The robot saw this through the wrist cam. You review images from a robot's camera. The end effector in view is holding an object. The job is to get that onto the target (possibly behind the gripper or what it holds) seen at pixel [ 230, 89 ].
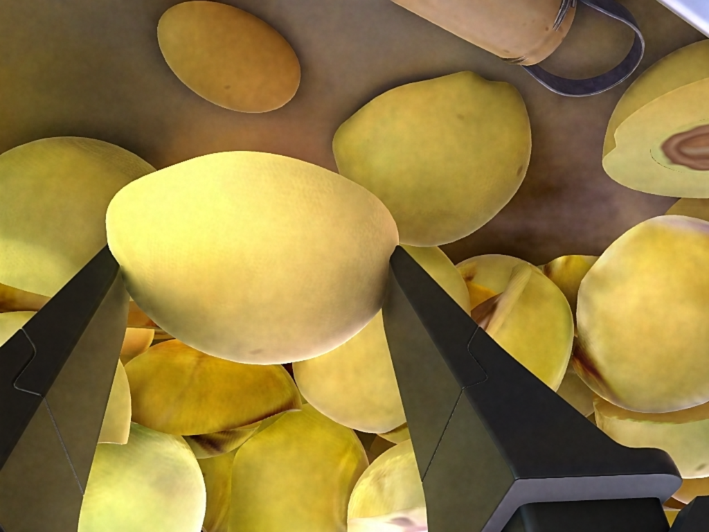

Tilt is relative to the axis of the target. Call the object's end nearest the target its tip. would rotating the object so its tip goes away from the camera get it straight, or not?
yes
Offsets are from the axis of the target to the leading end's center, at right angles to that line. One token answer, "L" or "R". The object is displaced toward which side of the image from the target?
R
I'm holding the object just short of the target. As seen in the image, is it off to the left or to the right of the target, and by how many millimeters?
To the right, 6.8 mm
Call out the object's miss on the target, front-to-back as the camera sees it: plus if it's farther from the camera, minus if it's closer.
+6.7 mm
